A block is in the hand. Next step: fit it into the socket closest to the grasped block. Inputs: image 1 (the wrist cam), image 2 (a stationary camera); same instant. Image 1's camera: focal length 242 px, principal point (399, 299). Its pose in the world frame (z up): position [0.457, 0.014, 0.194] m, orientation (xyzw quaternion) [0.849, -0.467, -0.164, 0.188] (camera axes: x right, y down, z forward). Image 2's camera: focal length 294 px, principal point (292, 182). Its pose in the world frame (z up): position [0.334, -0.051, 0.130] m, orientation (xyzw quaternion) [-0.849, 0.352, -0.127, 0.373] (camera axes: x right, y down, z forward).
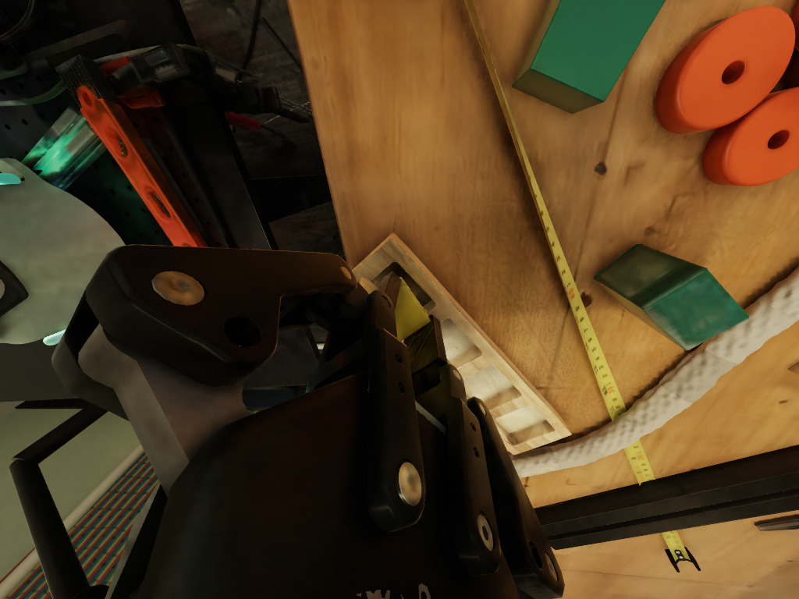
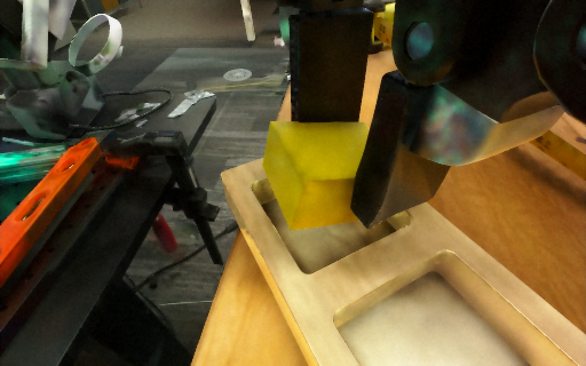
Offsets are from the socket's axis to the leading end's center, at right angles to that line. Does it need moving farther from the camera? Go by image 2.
Yes.
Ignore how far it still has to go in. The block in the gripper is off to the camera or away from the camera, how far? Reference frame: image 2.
To the camera, 1.7 mm.
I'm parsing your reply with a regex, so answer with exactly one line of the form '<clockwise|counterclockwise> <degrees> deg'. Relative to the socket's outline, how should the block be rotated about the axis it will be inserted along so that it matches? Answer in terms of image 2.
counterclockwise 8 deg
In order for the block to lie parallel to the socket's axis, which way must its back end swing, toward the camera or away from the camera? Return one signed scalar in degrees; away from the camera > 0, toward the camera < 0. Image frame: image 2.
-8
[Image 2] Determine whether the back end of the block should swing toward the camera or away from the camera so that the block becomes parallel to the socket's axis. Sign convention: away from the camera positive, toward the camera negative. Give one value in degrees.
-8
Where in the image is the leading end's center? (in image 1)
(392, 309)
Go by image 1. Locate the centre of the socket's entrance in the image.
(394, 301)
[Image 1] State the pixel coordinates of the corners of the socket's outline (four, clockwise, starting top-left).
(352, 297), (395, 259), (437, 305), (393, 336)
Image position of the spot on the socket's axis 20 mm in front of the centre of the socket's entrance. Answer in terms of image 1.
(390, 318)
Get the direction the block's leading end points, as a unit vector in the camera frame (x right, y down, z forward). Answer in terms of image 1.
[-0.10, -0.32, 0.94]
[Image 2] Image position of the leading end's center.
(324, 190)
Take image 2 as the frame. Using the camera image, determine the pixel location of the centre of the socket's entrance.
(326, 201)
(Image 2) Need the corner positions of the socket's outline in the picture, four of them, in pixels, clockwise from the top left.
(248, 186), (341, 150), (417, 220), (304, 278)
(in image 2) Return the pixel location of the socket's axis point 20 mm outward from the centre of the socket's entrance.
(329, 152)
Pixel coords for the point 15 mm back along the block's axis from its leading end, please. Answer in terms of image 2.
(338, 148)
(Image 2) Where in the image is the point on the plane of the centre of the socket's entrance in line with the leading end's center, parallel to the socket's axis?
(324, 205)
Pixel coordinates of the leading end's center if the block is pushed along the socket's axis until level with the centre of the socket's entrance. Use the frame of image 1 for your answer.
(393, 303)
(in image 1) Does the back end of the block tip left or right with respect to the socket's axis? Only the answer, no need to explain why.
Right
